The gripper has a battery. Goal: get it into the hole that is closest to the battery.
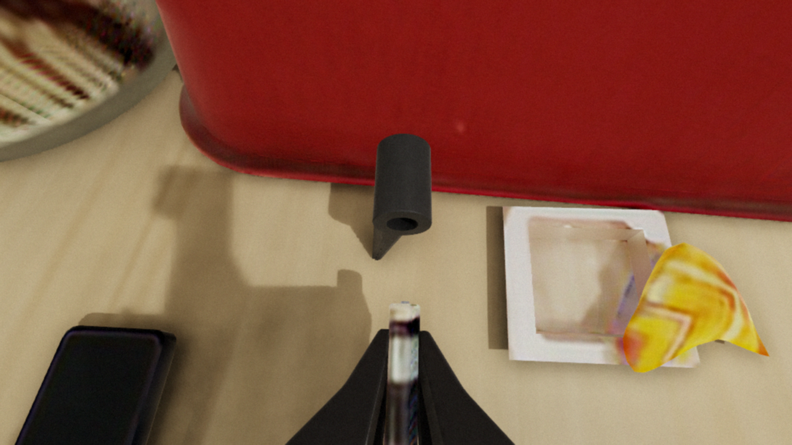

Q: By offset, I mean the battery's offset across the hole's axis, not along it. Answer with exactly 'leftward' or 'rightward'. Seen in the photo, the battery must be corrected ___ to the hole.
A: leftward
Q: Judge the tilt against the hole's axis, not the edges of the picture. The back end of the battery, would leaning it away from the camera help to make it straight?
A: No
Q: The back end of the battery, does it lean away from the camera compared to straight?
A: Yes
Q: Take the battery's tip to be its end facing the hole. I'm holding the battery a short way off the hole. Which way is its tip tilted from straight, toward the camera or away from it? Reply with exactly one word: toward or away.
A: toward
